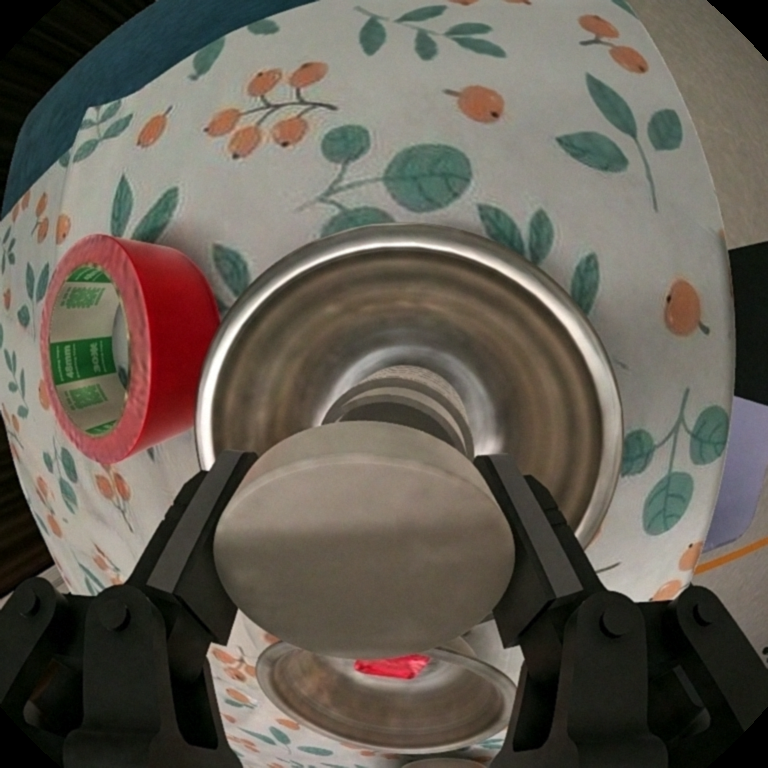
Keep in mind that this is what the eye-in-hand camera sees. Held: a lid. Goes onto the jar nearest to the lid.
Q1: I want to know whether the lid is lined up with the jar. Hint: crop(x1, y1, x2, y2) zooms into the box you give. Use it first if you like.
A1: crop(180, 330, 580, 730)
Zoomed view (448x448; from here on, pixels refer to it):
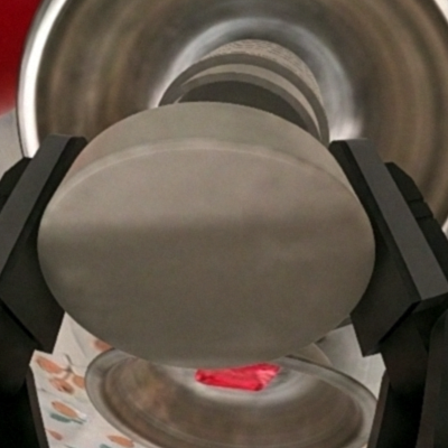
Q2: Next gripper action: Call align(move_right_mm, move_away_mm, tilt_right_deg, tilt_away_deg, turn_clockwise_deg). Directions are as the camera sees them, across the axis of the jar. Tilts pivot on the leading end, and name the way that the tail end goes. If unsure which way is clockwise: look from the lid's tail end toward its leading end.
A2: align(-0.8, -1.7, -13, -3, 0)
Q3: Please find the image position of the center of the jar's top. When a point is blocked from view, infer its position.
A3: [232, 160]
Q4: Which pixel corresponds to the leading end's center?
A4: [206, 238]
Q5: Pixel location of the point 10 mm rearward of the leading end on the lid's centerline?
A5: [205, 280]
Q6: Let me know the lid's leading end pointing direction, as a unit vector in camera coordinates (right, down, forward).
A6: [-0.03, -0.27, 0.96]
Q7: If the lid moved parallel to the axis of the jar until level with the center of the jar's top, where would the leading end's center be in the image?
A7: [233, 168]
